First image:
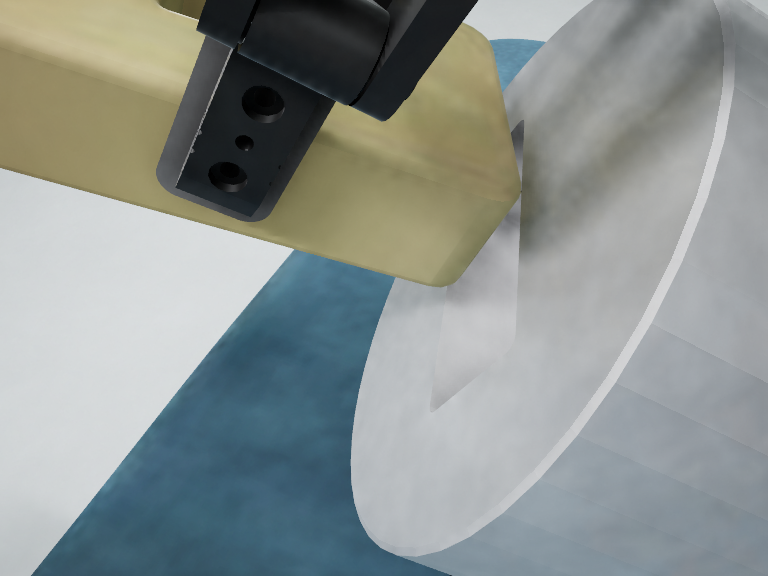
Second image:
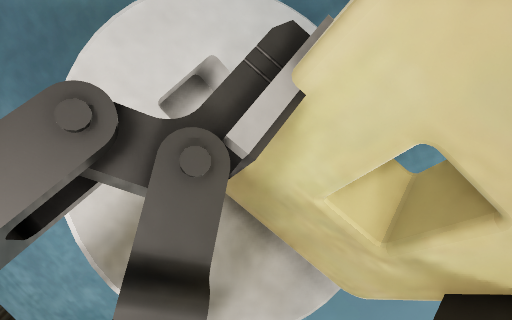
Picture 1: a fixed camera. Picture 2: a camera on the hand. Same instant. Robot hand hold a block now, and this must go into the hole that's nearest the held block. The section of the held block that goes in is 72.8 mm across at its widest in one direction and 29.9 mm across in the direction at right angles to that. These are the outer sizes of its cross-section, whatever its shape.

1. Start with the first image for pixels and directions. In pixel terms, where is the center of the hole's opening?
(480, 251)
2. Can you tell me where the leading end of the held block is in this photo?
(480, 156)
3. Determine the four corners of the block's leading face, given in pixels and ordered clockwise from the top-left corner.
(497, 43), (528, 195), (460, 285), (448, 129)
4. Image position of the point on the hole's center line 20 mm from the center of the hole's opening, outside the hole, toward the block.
(405, 213)
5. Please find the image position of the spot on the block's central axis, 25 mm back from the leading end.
(387, 122)
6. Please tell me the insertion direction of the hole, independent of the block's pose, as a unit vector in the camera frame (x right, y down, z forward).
[0.88, 0.42, 0.23]
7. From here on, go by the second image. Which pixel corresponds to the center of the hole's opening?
(253, 149)
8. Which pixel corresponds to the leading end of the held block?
(297, 207)
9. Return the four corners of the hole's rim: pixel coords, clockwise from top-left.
(154, 102), (212, 52), (333, 188), (292, 245)
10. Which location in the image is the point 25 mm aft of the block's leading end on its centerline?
(335, 192)
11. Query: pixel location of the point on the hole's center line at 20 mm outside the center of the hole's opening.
(279, 139)
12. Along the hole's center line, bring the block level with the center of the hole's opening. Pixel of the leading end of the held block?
(288, 207)
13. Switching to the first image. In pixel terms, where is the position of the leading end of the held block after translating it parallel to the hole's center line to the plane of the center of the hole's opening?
(500, 167)
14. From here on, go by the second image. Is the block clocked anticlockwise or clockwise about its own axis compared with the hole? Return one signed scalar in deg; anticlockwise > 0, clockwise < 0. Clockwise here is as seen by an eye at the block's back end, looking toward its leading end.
2.9
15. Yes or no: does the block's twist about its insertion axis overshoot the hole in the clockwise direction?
No
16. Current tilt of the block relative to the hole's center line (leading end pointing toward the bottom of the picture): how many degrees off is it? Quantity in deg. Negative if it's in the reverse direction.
9.2
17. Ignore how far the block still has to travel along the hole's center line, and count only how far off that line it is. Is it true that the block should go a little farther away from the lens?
No
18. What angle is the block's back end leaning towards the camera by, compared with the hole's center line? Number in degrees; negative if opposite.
1.2
